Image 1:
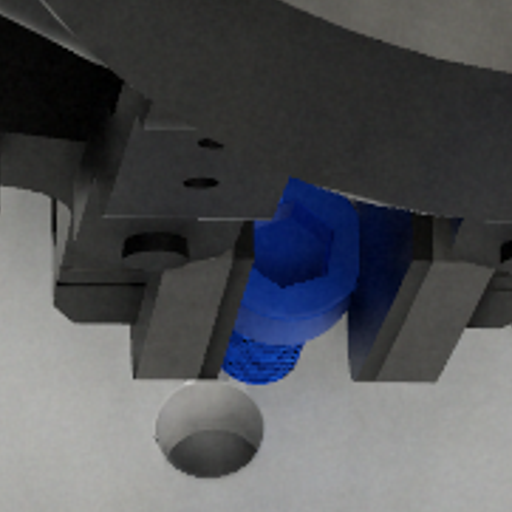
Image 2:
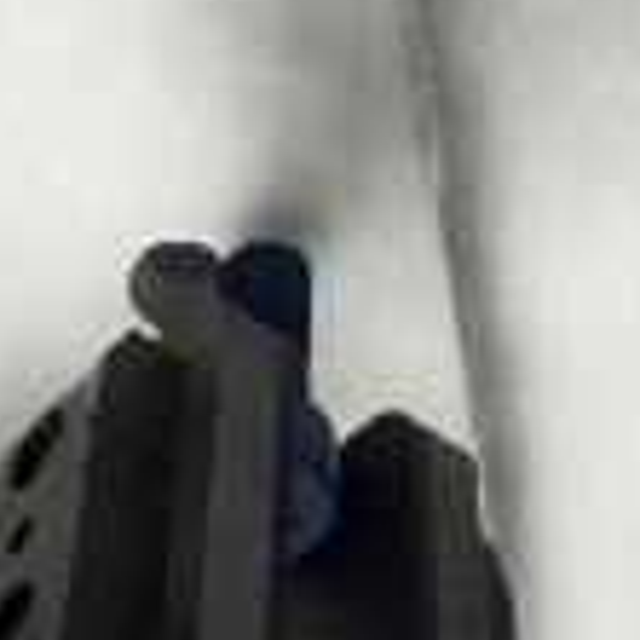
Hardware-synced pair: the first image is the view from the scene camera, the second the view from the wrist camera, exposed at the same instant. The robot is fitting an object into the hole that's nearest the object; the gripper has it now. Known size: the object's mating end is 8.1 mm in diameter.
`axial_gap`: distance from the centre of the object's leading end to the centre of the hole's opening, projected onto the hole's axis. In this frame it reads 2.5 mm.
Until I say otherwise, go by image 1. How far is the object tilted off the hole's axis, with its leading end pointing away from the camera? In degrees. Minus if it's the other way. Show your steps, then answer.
Leading end at (254, 339)
20 mm back along its center line: (278, 272)
If it were straight, that would be at (246, 229)
The difference has a component of 42.5 px nearer to the camera
At about 10.92 px/mm, that's 42.5 / 10.92 = 3.9 mm
Its rear end leans asin(3.9 / 20) = 11° that way, so its leading end points further from the camera
Answer: 11

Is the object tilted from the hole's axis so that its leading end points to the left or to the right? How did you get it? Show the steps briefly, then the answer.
Leading end at (254, 339)
20 mm back along its center line: (278, 272)
If it were straight, that would be at (246, 229)
The difference has a component of 28.6 px to the right
At about 12.31 px/mm, that's 28.6 / 12.31 = 2.3 mm
Its rear end leans asin(2.3 / 20) = 7° that way, so its leading end points to the left
Answer: Left

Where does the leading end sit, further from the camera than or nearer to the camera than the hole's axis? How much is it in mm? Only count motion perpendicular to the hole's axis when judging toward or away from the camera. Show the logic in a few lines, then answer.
Image 1: leading end at (254, 339), hole at (209, 428)
Image 2: leading end at (265, 273), hole at (179, 287)
Let g be the gap along the axis, d the offset away from image 1's camera, and s the offset to the right in image 1
s ≈ 4.3 mm
In image 1 it looks 7.1 mm out along the axis: 0.44 g + 0.9 d - 0.01 s = 7.1
In image 2 it looks -1.9 mm out along the axis: 0.47 g - 0.76 d + 0.45 s = -1.9
Solving: g = 2.6 mm, d = 6.7 mm
Answer: 6.7 mm further
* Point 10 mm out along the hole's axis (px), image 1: (204, 375)
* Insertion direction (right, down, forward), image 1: [0.01, 0.43, 0.90]
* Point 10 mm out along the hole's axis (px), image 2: (173, 343)
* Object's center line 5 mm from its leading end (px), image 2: (263, 312)
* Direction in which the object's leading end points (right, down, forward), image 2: [0.08, -0.50, 0.86]
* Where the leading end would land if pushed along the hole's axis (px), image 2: (265, 260)
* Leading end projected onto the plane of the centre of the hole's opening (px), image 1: (255, 353)
